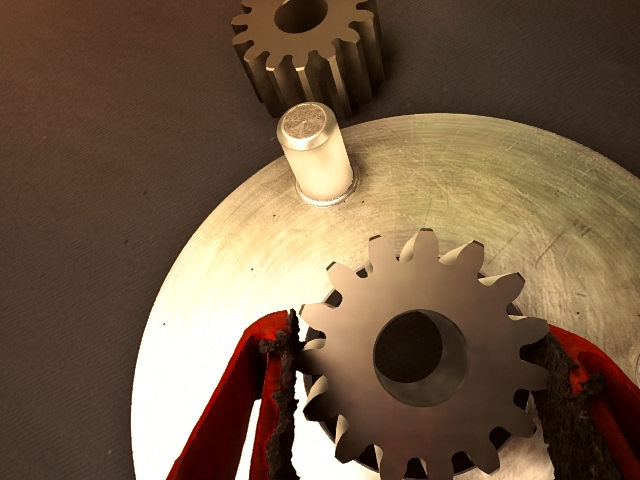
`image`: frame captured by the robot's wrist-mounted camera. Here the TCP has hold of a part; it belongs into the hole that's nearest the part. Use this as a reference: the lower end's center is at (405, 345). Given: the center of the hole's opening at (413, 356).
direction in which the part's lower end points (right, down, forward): [0.05, 0.11, 0.99]
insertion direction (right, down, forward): [0.22, 0.45, 0.86]
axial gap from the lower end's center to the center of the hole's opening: 11.6 mm
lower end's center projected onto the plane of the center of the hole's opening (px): (410, 360)
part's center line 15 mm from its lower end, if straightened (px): (398, 321)
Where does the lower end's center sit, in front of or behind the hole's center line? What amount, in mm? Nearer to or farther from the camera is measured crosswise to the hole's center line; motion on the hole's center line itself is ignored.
0.8 mm in front
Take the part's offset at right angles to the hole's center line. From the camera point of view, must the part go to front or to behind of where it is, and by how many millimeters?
To behind, 0.8 mm
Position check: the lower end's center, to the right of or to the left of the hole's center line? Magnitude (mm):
1.1 mm left
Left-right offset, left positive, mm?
1.1 mm
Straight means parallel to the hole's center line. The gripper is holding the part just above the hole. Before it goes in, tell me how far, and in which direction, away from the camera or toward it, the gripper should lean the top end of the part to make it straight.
23 degrees, away from the camera
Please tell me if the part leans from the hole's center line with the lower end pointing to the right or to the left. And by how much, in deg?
5° left
